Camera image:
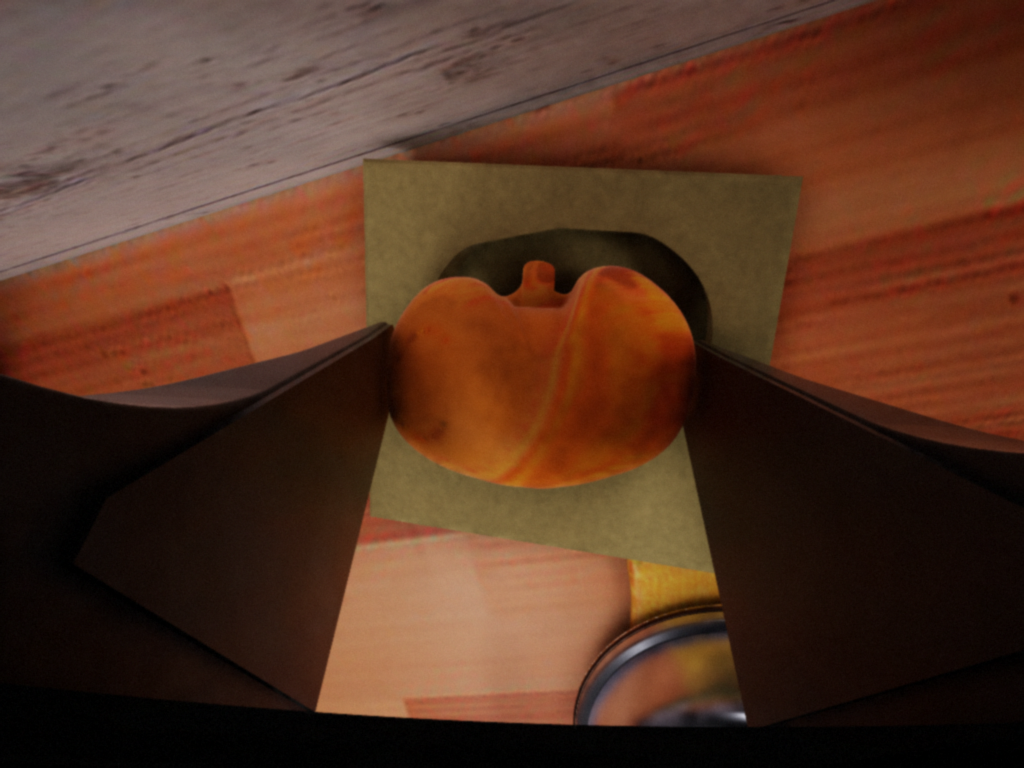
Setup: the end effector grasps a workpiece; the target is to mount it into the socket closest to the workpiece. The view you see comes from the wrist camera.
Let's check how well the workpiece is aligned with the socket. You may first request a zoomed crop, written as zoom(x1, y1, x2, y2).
zoom(300, 70, 790, 560)
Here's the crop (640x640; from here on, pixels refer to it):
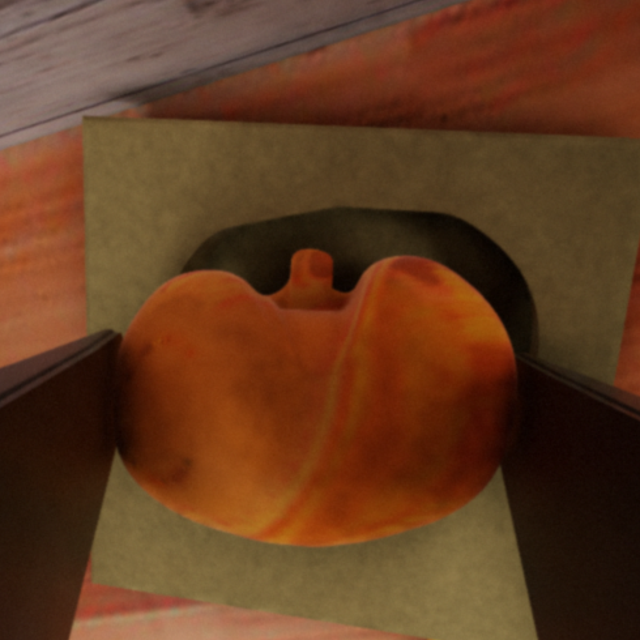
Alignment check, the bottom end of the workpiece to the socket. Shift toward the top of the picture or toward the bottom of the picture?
Up
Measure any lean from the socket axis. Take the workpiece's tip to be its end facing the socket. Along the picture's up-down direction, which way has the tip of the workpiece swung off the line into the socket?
Downward
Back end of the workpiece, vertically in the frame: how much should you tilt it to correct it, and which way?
3°, down
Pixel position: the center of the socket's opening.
(341, 352)
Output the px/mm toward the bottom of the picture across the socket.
5.6
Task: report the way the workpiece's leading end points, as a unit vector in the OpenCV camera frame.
[-0.01, -0.23, 0.97]
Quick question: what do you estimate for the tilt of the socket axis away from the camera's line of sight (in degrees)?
15
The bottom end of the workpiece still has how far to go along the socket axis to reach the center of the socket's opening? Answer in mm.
Can't tell exactly when looking along the axis: roughly 2 to 18 mm. A side view would help.
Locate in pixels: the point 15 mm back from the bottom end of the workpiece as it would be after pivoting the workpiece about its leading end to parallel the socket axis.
(292, 420)
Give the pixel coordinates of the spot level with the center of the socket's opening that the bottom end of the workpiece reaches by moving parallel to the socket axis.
(319, 382)
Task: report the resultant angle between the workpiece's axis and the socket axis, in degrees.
14
